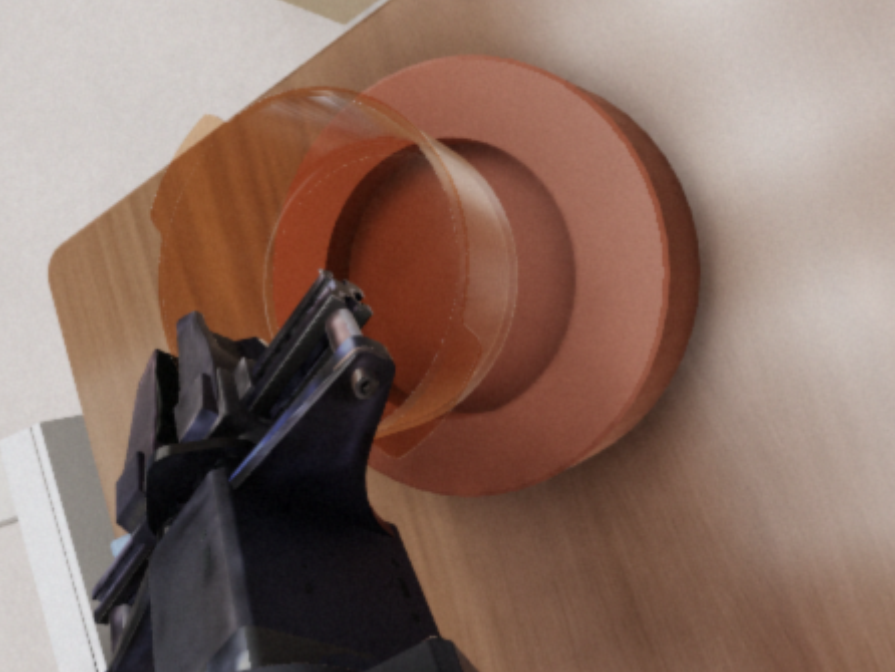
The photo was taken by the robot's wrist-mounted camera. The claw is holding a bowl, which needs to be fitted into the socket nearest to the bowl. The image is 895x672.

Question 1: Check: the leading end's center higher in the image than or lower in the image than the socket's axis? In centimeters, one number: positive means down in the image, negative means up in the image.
0.02
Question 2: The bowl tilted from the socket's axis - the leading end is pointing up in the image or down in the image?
Down
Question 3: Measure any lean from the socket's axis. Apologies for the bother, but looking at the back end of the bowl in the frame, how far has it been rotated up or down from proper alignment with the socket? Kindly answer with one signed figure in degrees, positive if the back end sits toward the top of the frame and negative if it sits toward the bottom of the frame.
+4°
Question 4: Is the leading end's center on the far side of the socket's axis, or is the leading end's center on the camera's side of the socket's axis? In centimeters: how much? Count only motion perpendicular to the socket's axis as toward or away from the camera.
0.05 cm to the far side
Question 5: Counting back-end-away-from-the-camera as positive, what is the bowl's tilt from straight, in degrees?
-5 degrees
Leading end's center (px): (376, 283)
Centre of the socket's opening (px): (436, 280)
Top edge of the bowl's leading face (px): (377, 137)
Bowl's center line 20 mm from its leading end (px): (337, 278)
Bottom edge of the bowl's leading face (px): (374, 429)
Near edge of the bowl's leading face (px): (519, 279)
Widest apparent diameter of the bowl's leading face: 295 px
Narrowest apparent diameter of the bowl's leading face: 258 px
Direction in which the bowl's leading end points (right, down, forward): [0.56, 0.01, 0.83]
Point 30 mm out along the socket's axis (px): (381, 282)
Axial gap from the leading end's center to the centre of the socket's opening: 3.20 cm
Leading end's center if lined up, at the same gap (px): (377, 282)
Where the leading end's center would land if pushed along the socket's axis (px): (435, 281)
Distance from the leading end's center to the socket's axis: 0.05 cm
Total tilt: 7°
